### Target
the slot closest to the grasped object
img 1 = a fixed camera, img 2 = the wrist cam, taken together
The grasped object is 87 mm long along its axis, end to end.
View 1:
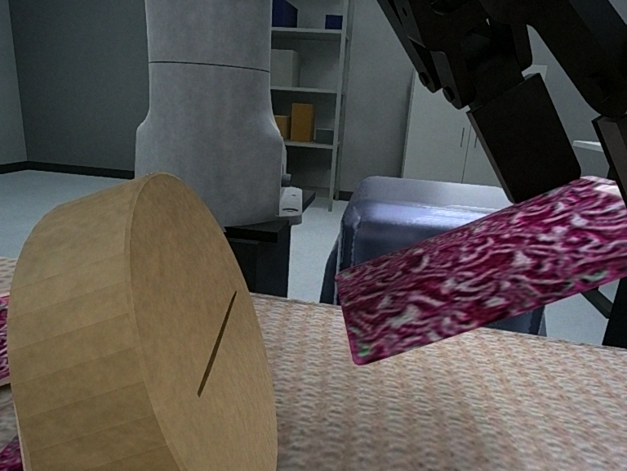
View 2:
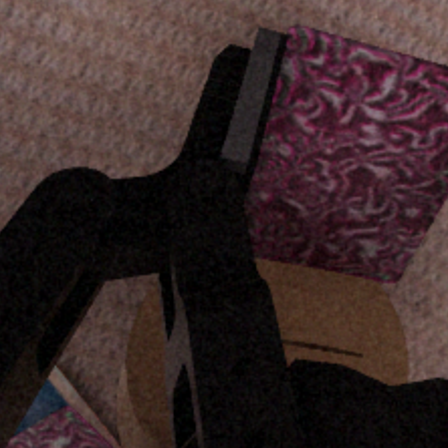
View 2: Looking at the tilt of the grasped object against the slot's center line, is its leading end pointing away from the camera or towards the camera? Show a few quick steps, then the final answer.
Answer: Leading end at (310, 267)
50 mm back along its center line: (359, 160)
If it were straight, that would be at (360, 153)
The difference has a component of 6.8 px towards the camera
At about 2.44 px/mm, that's 6.8 / 2.44 = 2.8 mm
Its tail end leans asin(2.8 / 50) = 3° that way, so its leading end points away from the camera
=> away
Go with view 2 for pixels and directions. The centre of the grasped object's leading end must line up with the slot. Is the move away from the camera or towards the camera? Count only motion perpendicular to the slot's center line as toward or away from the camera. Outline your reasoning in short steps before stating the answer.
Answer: View 2: leading end at (310, 267), slot at (279, 340)
View 1: leading end at (342, 310), slot at (221, 331)
Let g be the gap along the axis, d the offset away from view 2's camera, and s the offset to the right in view 2
s ≈ -0.6 mm
In view 2 it looks 21.8 mm out along the axis: 0.54 g + 0.84 d = 21.8
In view 1 it looks 31.9 mm out along the axis: 0.95 g + 0.05 d - 0.3 s = 31.9
Solving: g = 33.1 mm, d = 4.6 mm
=> towards
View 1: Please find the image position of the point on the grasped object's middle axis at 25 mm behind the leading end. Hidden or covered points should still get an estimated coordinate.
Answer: (429, 278)
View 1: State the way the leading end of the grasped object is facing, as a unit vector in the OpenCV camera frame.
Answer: [-0.93, 0.36, 0.07]
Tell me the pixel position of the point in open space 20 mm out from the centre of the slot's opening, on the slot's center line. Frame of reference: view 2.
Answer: (295, 305)
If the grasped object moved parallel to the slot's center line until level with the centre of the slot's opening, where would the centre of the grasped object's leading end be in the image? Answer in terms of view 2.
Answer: (283, 328)
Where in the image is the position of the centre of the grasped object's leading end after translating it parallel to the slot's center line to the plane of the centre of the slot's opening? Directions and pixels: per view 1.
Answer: (227, 346)
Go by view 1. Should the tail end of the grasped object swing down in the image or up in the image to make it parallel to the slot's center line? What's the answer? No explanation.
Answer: down
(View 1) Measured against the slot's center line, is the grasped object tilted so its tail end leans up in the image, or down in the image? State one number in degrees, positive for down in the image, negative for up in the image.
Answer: -3
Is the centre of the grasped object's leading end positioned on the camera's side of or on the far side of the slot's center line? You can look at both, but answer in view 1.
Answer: far side
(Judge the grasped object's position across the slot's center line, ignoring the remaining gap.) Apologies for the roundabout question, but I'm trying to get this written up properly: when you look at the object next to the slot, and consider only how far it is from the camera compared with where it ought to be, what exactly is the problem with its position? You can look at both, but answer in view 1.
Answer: It's too far from the camera
